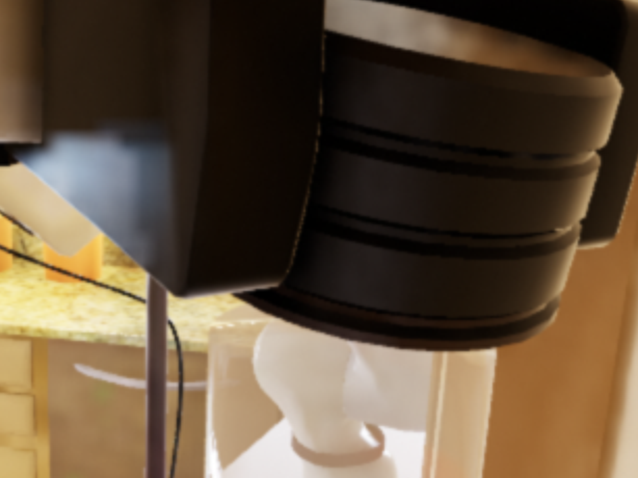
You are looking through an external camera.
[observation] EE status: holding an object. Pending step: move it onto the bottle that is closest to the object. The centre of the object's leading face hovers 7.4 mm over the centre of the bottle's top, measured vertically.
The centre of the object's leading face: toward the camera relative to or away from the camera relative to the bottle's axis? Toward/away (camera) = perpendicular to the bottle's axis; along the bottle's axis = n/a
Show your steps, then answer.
Bottom at x=379, y=263, bottle at x=354, y=334
Gap along the axis ≈ 7.4 mm
Pushed straight on, it lands at x=372, y=349
Its miss has a component of 14.6 px toward the camera
Scale that way ≈ 3.76 px/mm
Offset = 14.6 / 3.76 = 3.9 mm
Answer: toward
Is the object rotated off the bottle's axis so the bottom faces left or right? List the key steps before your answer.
Bottom at x=379, y=263
10 mm back along its center line: x=402, y=145
If it were straight, that would be at x=388, y=140
The difference has a component of 13.5 px right
At about 12.86 px/mm, that's 13.5 / 12.86 = 1.0 mm
Its back end leans asin(1.0 / 10) = 6° that way, so its bottom points left
Answer: left
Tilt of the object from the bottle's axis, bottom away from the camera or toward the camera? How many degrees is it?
away, 8°
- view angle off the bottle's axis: 72°
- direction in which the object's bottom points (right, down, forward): [-0.20, 0.90, 0.38]
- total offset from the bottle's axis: 4.2 mm
